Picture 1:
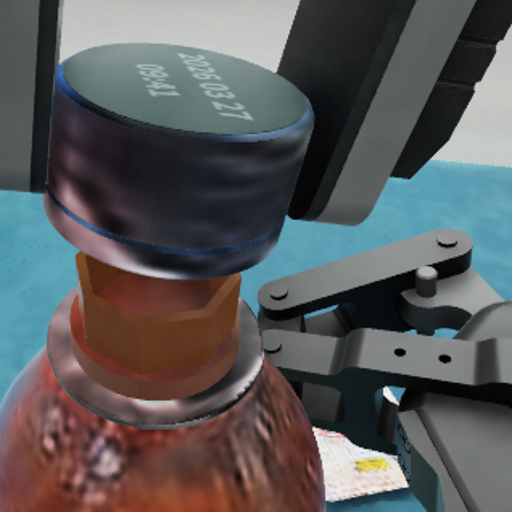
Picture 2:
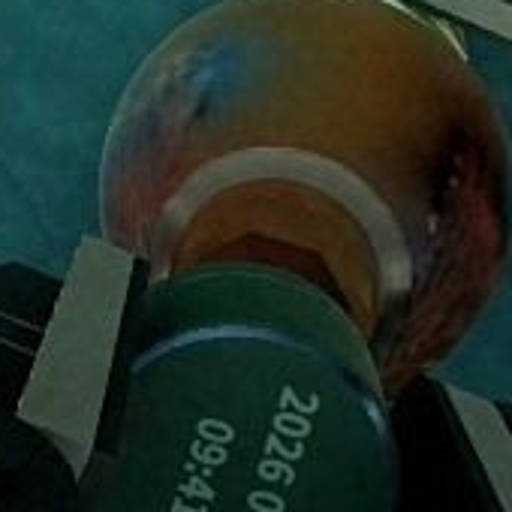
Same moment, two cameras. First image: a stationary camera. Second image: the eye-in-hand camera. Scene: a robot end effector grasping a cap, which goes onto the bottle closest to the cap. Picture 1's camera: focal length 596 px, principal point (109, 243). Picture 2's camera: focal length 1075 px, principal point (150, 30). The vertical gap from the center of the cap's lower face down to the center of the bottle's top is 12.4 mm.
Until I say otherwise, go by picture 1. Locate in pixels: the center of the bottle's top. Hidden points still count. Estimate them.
(155, 264)

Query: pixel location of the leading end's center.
(160, 206)

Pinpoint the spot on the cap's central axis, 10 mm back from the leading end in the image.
(175, 130)

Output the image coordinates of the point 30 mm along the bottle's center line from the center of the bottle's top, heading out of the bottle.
(164, 51)

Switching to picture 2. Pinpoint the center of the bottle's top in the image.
(262, 319)

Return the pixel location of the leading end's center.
(234, 398)

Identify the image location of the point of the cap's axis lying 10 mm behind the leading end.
(235, 448)

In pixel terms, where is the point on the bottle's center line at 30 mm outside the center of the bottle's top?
(225, 454)

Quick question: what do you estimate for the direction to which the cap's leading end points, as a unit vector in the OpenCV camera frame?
[0.07, -0.11, 0.99]

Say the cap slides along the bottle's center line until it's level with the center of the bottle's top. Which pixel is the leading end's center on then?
(249, 348)

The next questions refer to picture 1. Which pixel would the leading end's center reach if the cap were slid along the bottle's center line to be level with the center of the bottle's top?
(157, 283)

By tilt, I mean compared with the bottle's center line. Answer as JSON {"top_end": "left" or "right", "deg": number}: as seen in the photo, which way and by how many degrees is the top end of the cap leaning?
{"top_end": "right", "deg": 7}

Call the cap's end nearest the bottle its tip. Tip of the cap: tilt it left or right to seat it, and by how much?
Right by 7°

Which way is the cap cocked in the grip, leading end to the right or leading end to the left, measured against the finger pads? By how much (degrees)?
right, 2 degrees

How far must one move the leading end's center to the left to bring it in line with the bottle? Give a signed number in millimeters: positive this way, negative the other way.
0

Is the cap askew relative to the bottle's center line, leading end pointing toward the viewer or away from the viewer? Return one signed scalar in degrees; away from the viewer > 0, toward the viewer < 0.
-4

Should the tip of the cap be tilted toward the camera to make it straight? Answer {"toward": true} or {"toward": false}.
{"toward": false}

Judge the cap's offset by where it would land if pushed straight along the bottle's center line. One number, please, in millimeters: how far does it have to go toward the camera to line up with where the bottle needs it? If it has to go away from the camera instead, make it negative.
-4 mm
